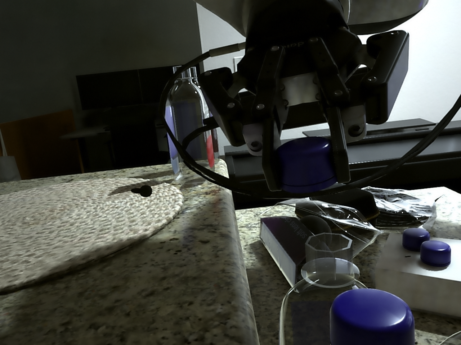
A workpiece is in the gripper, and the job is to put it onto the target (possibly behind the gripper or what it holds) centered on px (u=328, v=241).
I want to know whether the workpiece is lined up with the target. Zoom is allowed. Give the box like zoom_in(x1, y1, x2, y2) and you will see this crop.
zoom_in(220, 80, 410, 270)
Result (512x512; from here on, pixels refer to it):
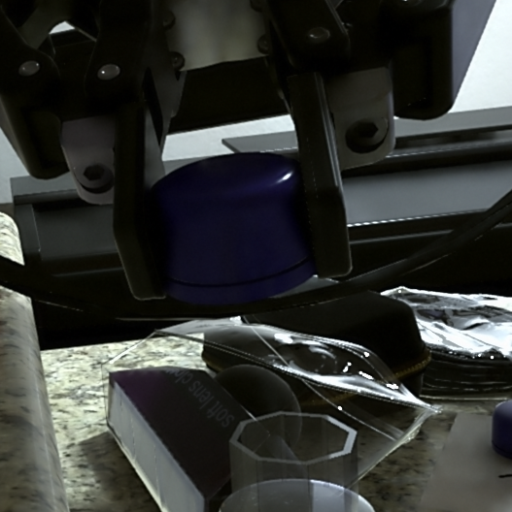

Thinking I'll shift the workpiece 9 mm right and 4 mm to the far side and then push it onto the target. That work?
Not yet. Tilt the workpiece's back end 6 degrees right and 7 degrees to the far side, pivoting on its bottom. Then make that move, and push it straight on.
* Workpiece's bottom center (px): [240, 270]
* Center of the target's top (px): [292, 436]
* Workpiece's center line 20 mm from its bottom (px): [223, 172]
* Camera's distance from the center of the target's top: 22.0 cm
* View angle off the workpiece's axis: 67 degrees
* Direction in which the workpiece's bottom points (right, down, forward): [0.23, 0.92, 0.33]
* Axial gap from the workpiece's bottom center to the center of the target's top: 37 mm
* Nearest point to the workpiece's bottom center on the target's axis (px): [285, 262]
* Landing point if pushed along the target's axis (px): [249, 444]
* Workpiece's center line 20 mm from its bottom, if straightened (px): [234, 168]
